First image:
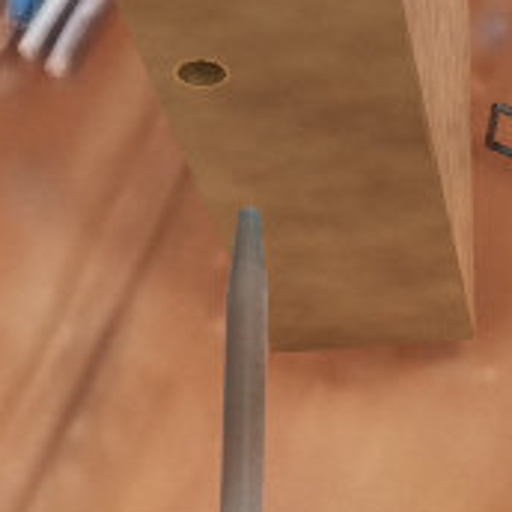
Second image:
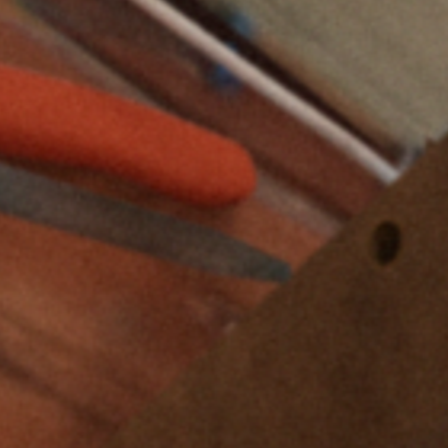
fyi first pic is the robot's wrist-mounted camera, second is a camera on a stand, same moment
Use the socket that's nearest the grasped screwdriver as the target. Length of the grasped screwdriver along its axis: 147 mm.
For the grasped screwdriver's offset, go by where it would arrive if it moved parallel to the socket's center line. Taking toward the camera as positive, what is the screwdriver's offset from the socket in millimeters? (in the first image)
-3 mm

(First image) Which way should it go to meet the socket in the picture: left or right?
Left

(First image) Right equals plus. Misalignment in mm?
5 mm

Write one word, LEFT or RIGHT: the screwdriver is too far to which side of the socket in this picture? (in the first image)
RIGHT

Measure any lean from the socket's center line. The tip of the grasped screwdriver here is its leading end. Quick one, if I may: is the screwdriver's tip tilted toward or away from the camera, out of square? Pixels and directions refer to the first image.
Away

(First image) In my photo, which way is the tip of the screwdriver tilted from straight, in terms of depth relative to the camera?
Away from the camera

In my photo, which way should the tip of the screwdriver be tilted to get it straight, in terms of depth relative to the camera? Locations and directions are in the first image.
Toward the camera
